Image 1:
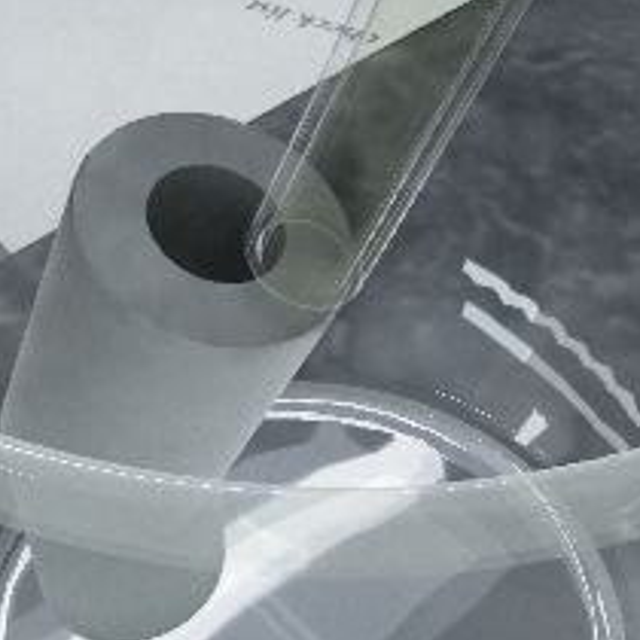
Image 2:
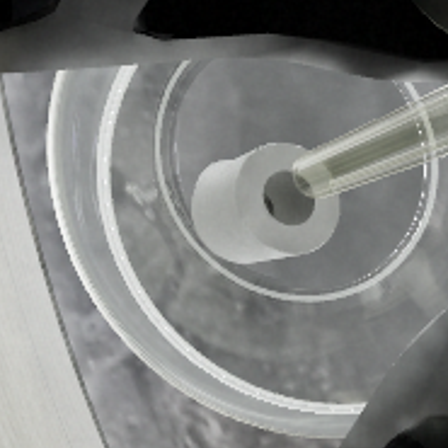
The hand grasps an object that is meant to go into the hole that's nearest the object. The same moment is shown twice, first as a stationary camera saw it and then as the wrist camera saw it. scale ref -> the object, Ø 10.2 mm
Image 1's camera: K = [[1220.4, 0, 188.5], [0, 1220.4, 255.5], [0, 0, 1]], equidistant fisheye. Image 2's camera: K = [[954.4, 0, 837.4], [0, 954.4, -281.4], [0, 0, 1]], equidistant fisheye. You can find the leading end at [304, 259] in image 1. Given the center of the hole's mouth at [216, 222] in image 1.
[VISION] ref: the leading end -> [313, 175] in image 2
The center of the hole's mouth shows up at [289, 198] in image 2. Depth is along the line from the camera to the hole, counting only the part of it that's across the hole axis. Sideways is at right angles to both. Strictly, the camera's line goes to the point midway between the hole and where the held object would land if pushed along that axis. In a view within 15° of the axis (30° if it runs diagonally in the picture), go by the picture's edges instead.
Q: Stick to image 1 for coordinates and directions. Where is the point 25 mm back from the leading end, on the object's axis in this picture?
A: [421, 37]
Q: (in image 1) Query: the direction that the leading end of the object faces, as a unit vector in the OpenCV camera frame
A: [-0.25, 0.60, 0.76]
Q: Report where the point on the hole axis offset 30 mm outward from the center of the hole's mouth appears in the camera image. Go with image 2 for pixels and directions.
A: [341, 180]
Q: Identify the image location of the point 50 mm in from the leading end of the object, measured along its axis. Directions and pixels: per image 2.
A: [404, 138]
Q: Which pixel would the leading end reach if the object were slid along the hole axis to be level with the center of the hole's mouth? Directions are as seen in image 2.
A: [311, 176]
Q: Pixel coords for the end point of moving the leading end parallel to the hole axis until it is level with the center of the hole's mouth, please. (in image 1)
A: [299, 267]
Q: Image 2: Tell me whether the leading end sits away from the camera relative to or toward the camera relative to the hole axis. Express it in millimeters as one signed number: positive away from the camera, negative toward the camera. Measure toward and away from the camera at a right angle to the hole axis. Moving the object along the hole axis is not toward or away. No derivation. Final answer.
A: +7.2
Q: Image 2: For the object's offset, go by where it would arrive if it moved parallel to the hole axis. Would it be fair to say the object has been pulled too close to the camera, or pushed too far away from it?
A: pushed
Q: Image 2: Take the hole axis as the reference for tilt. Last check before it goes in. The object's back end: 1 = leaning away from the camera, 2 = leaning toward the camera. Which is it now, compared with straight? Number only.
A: 2
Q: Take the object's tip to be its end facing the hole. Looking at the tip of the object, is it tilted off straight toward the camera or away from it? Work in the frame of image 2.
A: Away
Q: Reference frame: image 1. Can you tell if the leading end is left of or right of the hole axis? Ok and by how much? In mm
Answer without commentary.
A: Right, 7.8 mm
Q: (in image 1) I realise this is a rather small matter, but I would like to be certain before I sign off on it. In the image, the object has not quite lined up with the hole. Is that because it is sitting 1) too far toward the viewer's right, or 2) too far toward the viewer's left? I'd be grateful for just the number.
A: 1
